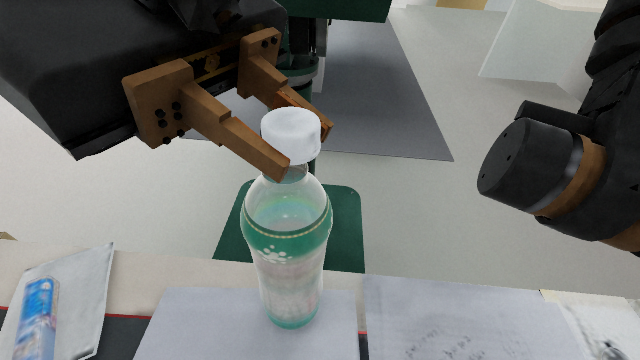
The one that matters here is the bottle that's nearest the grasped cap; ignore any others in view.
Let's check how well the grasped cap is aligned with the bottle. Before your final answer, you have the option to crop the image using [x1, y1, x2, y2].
[230, 90, 340, 200]
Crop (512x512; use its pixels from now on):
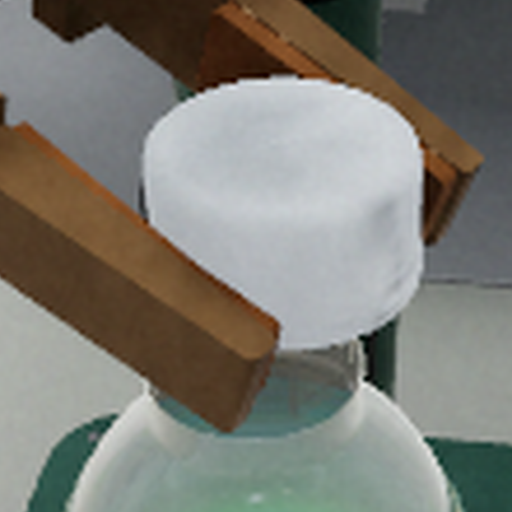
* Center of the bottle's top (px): [251, 308]
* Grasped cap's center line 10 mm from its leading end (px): [285, 191]
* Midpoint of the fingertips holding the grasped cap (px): [357, 283]
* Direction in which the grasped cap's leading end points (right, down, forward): [-0.04, 0.71, 0.70]
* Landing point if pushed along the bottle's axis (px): [289, 307]
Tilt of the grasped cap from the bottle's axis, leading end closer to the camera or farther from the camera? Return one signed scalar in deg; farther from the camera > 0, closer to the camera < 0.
+0.1
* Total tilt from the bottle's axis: 0.6°
